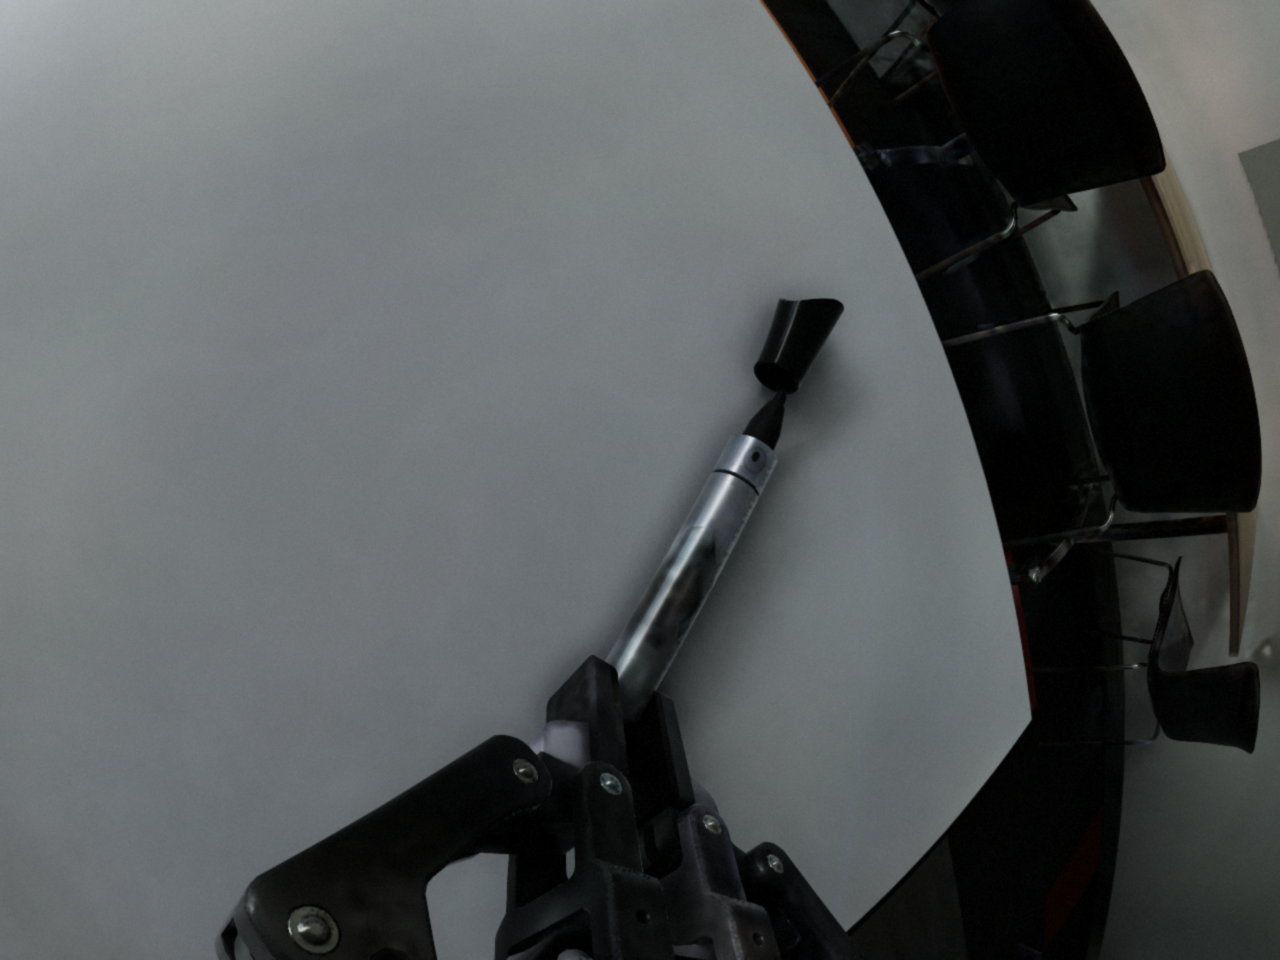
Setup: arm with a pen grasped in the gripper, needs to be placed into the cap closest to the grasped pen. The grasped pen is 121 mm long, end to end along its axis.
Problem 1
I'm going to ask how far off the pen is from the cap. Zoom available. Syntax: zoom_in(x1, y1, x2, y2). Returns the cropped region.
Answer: zoom_in(710, 320, 850, 460)
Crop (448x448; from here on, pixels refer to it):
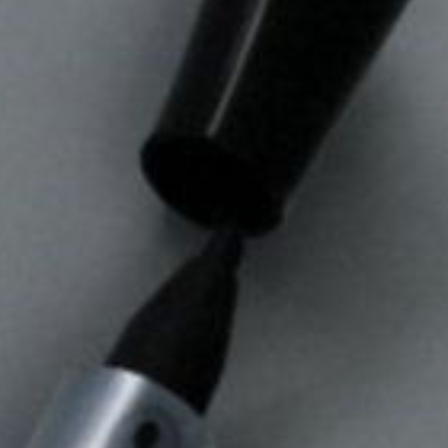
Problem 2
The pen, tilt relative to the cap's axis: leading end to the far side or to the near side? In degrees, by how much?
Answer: Far side, 1°
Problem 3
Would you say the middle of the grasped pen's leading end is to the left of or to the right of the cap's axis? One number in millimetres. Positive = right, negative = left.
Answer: +4.1
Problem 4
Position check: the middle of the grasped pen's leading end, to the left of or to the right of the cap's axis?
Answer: Right
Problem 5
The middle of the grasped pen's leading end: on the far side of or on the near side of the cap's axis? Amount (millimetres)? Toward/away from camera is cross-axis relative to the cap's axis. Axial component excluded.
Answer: Near side, 0.2 mm
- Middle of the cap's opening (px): (211, 184)
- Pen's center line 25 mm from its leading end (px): (133, 428)
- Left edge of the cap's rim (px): (150, 151)
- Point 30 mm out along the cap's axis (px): (77, 426)
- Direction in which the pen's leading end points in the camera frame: [0.49, -0.82, 0.31]
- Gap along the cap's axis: 2.7 mm
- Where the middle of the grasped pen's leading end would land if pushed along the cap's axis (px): (247, 203)
